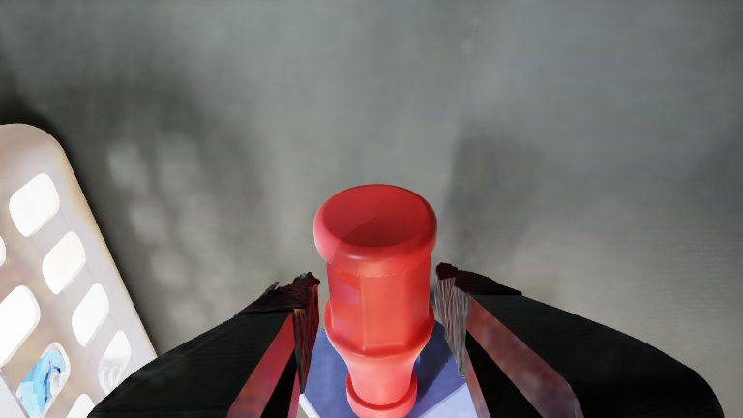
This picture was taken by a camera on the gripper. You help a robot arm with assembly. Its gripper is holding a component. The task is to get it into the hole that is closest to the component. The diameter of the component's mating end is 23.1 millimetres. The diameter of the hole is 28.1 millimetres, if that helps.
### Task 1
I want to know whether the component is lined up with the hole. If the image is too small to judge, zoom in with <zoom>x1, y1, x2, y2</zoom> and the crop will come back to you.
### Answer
<zoom>180, 98, 500, 418</zoom>
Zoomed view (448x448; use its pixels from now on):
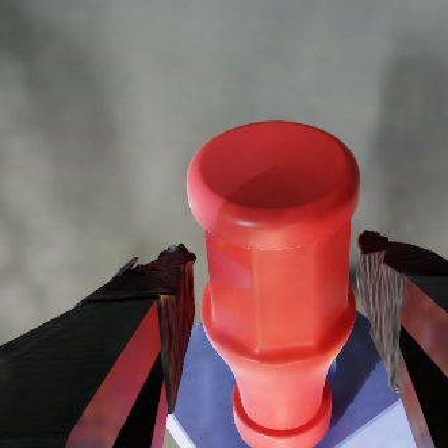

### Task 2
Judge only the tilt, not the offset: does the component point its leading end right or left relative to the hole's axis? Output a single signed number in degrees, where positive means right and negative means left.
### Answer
-12

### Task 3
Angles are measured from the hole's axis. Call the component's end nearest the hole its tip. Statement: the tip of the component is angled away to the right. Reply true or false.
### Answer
false

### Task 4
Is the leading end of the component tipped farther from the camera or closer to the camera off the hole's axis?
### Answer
Farther

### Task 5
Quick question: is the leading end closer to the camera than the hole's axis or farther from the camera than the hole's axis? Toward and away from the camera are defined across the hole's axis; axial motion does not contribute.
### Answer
Closer

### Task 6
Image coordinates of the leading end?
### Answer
(282, 415)

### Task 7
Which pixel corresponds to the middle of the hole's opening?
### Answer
(284, 374)

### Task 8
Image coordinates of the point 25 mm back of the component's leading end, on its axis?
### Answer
(279, 346)

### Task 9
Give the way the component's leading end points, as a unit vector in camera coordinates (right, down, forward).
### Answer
[0.03, 0.81, 0.59]

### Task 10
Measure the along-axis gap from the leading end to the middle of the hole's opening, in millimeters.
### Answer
5

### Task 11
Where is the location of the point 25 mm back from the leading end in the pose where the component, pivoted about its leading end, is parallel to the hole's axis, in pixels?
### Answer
(251, 336)

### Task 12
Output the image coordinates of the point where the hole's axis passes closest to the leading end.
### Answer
(279, 361)

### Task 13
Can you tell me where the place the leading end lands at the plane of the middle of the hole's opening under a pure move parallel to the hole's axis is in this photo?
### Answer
(287, 429)
